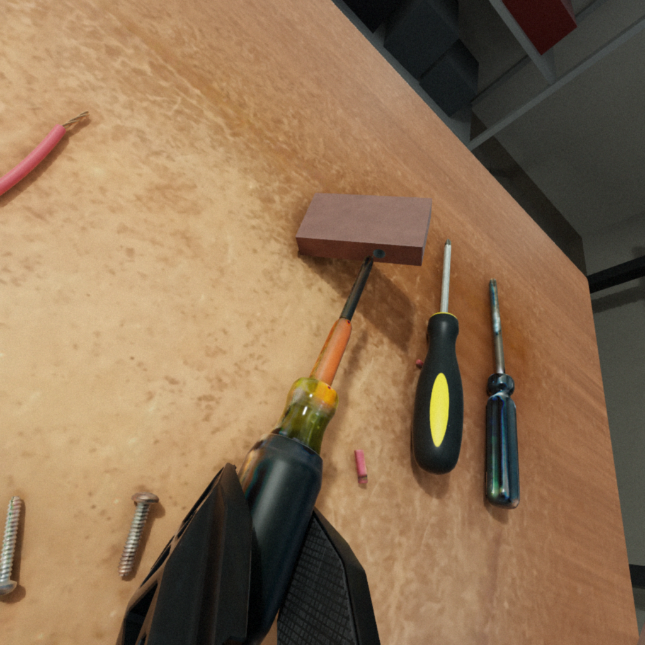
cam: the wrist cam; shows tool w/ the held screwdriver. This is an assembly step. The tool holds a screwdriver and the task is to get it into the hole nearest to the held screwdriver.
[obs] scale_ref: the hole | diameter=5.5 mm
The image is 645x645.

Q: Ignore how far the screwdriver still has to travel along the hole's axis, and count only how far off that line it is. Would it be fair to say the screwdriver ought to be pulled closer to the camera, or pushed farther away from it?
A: pushed

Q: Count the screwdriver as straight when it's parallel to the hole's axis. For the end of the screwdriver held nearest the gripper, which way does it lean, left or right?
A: left

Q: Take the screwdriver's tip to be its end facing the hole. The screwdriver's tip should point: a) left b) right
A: a

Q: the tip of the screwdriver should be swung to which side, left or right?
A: left

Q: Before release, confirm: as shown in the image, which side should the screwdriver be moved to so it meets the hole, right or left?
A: Right

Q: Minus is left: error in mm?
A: -3 mm
